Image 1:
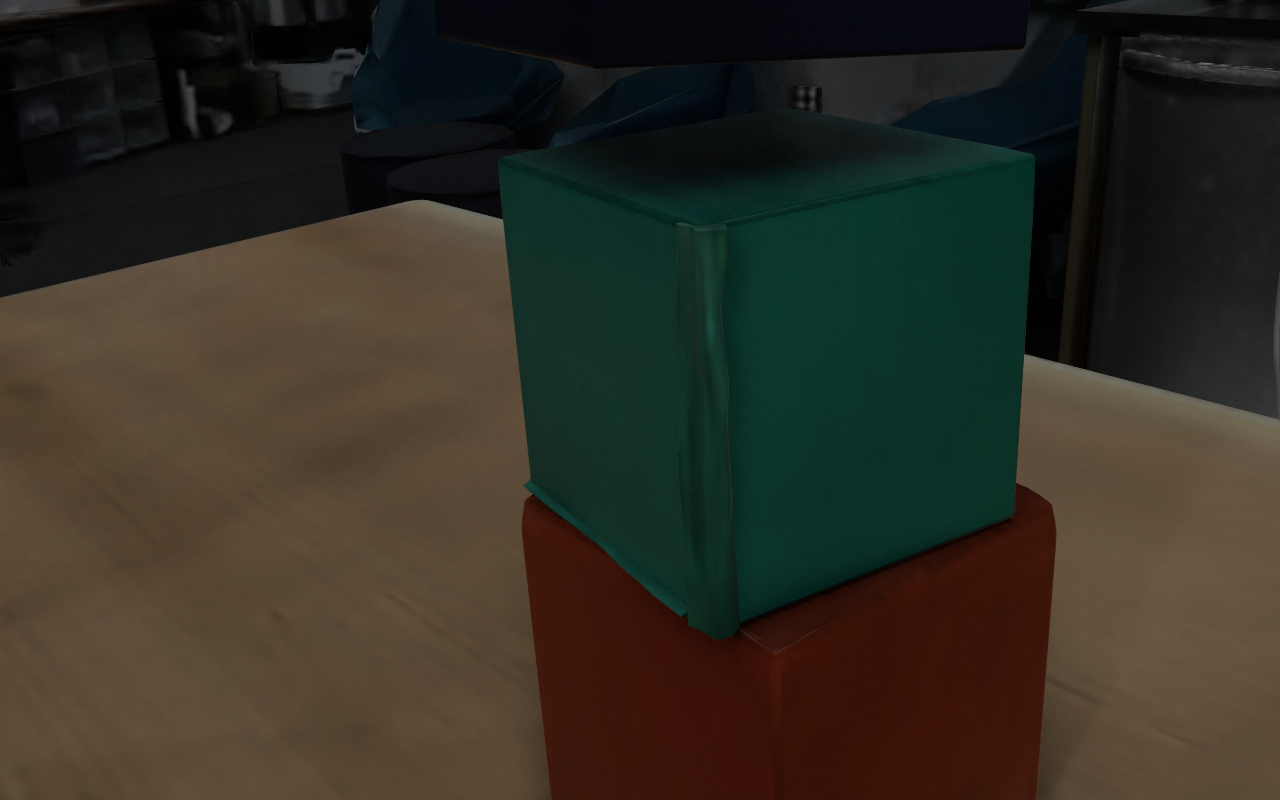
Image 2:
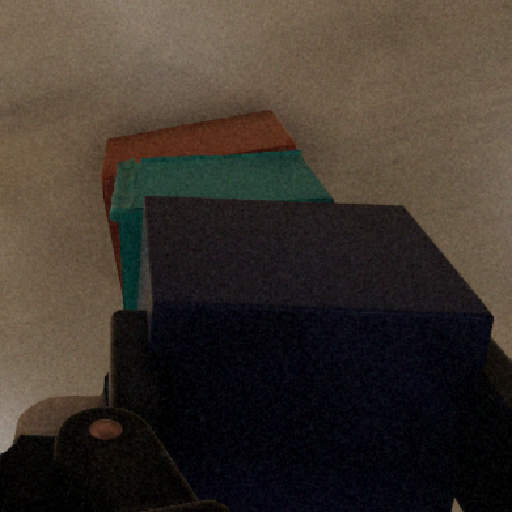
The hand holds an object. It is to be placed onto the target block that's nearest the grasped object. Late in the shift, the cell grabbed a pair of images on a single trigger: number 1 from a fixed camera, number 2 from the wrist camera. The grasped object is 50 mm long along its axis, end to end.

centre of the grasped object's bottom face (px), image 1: (707, 44)
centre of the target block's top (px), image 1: (755, 155)
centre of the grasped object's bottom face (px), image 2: (260, 316)
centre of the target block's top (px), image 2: (223, 304)
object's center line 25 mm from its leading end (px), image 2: (278, 376)
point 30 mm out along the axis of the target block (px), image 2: (235, 361)
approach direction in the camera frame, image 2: [0.05, -0.35, 0.94]
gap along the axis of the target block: 12.0 mm
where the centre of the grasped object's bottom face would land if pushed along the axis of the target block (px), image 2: (254, 295)
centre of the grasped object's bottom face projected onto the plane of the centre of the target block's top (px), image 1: (711, 149)
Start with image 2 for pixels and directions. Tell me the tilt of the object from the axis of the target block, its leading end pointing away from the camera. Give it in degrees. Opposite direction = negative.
-4.3
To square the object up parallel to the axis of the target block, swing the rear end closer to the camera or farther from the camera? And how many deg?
4.3 degrees closer
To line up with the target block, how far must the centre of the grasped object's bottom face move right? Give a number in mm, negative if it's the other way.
-6.8
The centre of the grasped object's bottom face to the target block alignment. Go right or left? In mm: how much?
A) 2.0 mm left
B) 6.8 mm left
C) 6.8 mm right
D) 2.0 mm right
B
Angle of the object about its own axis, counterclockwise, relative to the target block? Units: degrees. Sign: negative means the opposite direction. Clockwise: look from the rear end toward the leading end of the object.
-5.9
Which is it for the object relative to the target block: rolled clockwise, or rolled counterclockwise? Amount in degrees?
5.9 degrees clockwise
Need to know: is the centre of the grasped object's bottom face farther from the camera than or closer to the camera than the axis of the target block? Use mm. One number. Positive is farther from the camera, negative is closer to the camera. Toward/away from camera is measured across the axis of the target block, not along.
-0.1
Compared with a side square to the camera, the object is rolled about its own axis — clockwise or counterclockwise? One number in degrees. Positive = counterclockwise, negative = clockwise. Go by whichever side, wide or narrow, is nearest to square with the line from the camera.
-20.8
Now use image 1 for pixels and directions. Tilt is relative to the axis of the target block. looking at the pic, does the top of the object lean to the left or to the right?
right
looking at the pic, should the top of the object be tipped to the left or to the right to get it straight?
left
